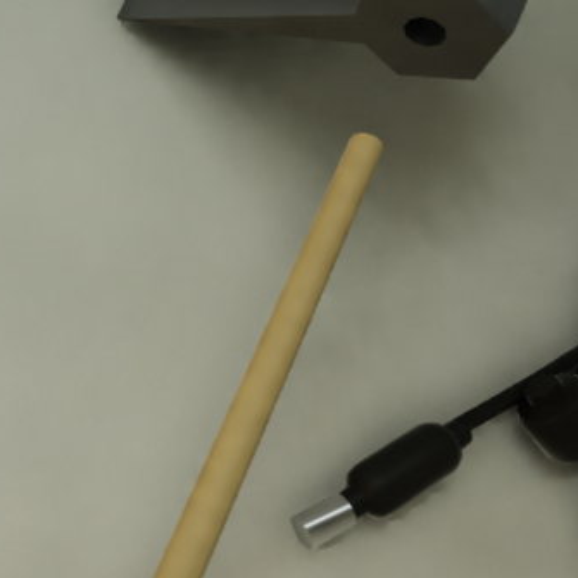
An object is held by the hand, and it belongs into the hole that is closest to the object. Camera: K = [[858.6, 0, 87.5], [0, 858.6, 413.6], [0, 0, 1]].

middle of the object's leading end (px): (366, 143)
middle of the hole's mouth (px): (424, 32)
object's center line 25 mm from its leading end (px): (293, 312)
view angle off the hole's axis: 55°
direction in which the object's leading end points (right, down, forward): [0.42, -0.88, 0.20]
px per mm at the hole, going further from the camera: 5.2
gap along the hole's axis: 16 mm
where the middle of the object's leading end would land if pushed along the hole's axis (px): (414, 35)
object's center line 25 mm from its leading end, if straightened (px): (289, 318)
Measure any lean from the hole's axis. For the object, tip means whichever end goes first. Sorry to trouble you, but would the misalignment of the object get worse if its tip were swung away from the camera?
Yes
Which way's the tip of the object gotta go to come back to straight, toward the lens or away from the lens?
Toward
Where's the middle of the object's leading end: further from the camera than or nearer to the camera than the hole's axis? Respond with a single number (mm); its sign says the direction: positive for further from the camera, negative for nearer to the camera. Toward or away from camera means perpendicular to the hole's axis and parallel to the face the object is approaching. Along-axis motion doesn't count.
1
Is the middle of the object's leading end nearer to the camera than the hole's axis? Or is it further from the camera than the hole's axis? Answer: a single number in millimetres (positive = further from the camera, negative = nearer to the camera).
1
